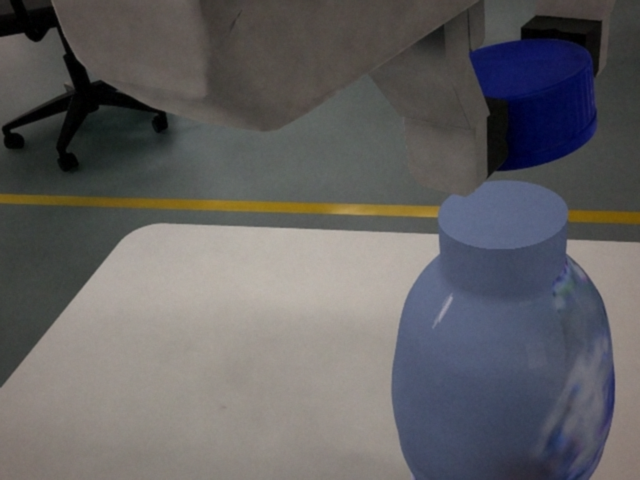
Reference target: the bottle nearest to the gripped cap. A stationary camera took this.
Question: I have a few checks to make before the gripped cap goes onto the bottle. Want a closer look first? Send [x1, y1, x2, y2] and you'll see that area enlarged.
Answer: [310, 40, 600, 330]
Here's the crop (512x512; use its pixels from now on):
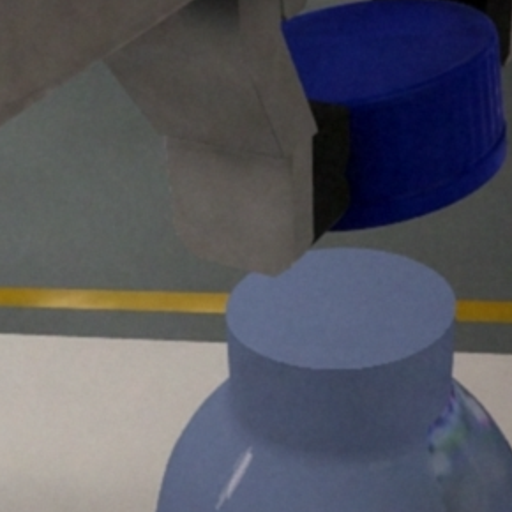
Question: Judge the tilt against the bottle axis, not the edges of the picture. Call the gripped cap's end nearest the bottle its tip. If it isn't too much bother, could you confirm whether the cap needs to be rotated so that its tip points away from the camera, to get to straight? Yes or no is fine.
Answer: Yes
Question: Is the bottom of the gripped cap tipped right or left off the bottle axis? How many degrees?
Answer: right, 7°
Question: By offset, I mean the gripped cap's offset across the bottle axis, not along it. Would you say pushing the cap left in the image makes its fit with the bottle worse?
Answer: No
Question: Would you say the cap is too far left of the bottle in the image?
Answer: No
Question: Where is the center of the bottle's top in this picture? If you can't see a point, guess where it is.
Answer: (338, 303)
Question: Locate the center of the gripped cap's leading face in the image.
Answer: (358, 165)
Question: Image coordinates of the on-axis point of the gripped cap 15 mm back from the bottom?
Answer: (345, 68)
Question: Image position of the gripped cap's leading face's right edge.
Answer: (507, 144)
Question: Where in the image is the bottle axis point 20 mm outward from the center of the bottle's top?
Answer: (338, 191)
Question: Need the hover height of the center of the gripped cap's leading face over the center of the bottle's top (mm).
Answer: 23.6 mm
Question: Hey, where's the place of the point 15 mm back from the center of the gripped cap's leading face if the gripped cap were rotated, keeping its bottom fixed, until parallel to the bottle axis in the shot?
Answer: (359, 68)
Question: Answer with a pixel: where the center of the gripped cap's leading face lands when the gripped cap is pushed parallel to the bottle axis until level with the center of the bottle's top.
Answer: (356, 299)
